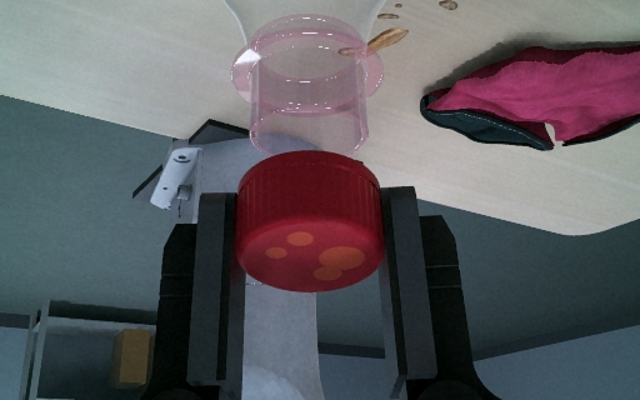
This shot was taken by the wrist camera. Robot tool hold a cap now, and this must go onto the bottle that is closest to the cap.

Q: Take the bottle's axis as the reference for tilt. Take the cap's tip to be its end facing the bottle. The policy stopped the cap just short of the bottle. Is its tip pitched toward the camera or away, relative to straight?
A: Its tip is pitched away from the camera.

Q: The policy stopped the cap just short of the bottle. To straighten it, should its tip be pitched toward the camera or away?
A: Its tip should be pitched toward the camera.

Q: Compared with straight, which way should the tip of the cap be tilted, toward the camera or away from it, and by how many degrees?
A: Toward the camera, 13°

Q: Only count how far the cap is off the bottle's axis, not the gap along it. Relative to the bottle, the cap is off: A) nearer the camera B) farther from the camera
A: B

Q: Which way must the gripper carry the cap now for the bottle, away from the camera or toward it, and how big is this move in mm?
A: Toward the camera, 3.3 mm.
